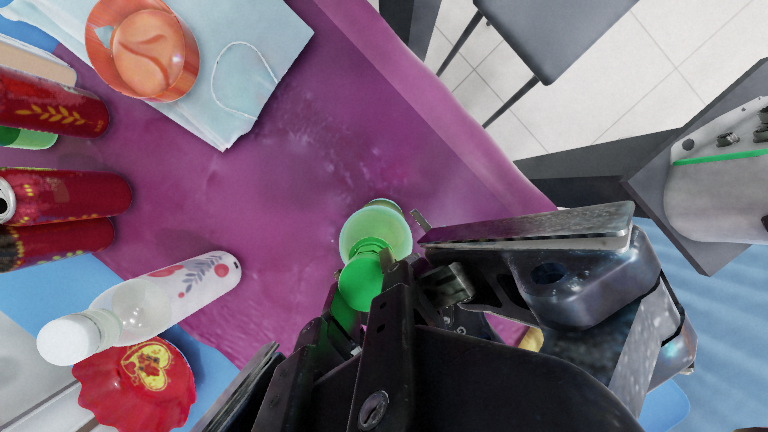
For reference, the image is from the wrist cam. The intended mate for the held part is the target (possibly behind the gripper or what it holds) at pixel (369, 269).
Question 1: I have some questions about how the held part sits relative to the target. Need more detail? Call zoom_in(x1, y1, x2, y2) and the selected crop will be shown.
zoom_in(320, 240, 420, 340)
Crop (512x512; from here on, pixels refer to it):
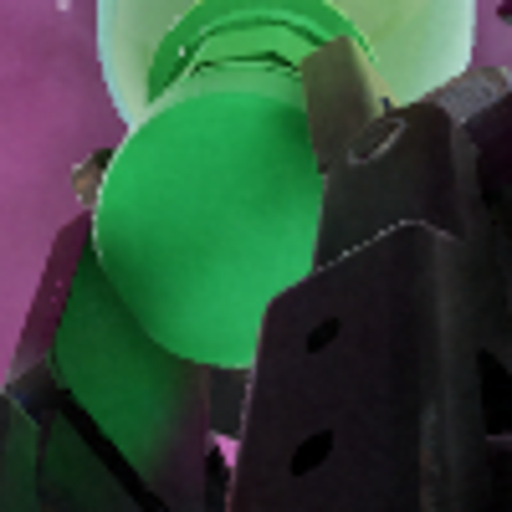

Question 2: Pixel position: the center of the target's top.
x=252, y=148

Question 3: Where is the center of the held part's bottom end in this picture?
x=247, y=186

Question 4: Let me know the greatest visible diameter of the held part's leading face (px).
255

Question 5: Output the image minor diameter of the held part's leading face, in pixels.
250

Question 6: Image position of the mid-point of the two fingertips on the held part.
x=252, y=193

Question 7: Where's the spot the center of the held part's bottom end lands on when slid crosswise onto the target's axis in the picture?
x=248, y=164

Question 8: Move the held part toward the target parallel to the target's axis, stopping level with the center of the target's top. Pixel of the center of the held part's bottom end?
x=251, y=169

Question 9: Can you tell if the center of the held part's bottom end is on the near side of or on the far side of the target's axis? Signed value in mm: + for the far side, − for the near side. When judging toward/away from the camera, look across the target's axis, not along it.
+3

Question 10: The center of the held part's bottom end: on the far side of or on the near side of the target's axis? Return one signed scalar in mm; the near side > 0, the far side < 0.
-3

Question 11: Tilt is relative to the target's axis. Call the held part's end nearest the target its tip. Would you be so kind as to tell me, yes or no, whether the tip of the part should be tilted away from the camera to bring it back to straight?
No

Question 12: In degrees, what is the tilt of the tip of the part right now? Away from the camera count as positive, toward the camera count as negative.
+5.0°
